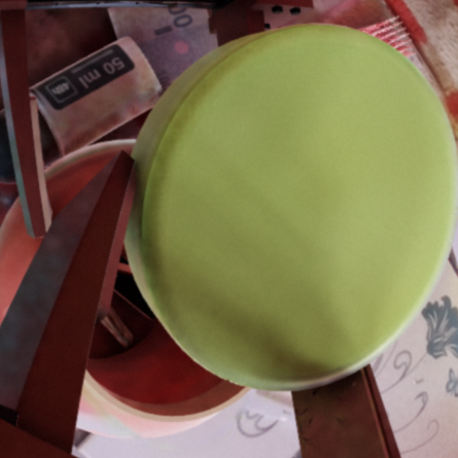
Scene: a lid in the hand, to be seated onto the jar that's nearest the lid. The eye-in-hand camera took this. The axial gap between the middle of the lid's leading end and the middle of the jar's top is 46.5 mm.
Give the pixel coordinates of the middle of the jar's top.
(183, 301)
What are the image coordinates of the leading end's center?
(295, 206)
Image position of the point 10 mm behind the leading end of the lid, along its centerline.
(317, 214)
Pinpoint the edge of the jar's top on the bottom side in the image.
(185, 422)
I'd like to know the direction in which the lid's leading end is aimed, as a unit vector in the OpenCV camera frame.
[-0.50, -0.19, 0.85]
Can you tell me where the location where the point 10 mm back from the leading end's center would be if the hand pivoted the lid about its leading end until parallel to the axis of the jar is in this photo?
(320, 202)
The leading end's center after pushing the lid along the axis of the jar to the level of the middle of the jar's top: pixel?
(212, 218)
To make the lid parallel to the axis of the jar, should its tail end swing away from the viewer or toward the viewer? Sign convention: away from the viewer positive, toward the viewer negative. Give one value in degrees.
+3
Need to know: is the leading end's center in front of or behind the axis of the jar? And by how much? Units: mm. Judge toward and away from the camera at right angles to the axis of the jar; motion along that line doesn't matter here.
Behind, 9.5 mm
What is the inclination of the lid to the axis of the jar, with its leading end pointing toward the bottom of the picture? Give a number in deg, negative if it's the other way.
-16
